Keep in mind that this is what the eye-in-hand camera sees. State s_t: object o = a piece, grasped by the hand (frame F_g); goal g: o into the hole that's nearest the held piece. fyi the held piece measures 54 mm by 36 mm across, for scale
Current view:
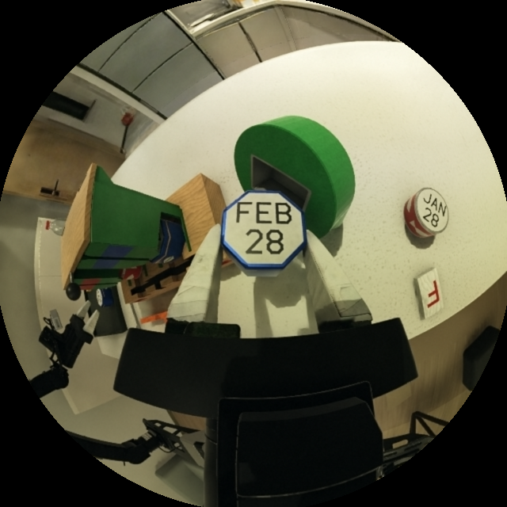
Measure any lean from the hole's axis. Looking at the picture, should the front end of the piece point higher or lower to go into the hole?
lower
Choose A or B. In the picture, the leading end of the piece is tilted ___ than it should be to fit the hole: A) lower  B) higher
B
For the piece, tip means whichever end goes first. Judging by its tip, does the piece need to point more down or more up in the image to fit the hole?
down
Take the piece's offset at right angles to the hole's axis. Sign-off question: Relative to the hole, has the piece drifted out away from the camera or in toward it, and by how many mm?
In toward the camera, 6.9 mm
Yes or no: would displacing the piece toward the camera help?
No
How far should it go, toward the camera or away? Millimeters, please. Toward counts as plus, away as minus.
-6.9 mm
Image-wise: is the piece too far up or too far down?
Too far down
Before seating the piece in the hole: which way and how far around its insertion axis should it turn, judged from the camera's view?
counterclockwise 7.4°
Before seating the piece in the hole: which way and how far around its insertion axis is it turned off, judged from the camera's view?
clockwise 7.4°
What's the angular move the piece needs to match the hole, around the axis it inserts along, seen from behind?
7.4 degrees counterclockwise
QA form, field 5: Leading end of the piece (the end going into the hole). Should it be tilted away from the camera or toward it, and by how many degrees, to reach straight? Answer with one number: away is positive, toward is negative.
6.3°
